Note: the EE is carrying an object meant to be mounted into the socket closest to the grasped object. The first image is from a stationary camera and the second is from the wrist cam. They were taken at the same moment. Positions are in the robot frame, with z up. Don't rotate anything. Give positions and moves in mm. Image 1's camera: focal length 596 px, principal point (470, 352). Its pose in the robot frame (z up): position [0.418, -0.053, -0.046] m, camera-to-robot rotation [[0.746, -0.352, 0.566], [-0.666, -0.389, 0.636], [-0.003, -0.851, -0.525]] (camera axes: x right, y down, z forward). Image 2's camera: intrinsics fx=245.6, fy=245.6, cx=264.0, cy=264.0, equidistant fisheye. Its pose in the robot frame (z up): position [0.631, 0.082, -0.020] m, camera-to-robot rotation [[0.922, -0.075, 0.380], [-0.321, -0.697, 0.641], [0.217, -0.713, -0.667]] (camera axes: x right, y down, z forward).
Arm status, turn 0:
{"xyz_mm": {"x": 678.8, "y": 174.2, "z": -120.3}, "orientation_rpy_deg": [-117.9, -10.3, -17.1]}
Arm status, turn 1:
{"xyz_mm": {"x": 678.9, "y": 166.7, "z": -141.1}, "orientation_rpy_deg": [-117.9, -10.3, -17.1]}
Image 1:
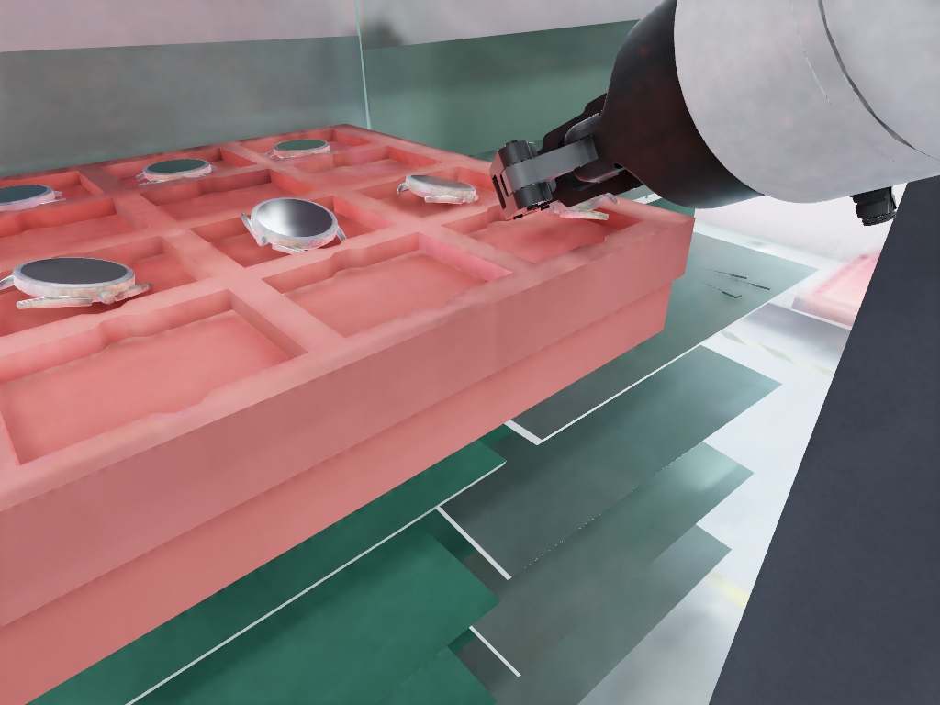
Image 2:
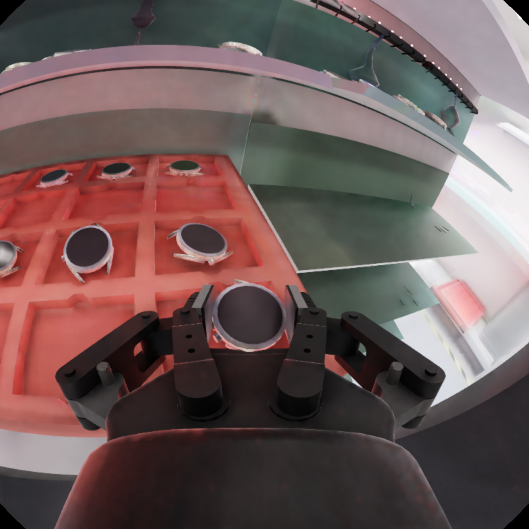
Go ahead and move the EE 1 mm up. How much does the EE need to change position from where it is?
{"x": 0.0, "y": 0.0, "z": 1.0}

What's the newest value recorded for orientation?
[-117.9, -10.3, -17.1]

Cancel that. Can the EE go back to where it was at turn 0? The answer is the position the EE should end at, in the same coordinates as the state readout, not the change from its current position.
{"x": 678.8, "y": 174.2, "z": -120.3}
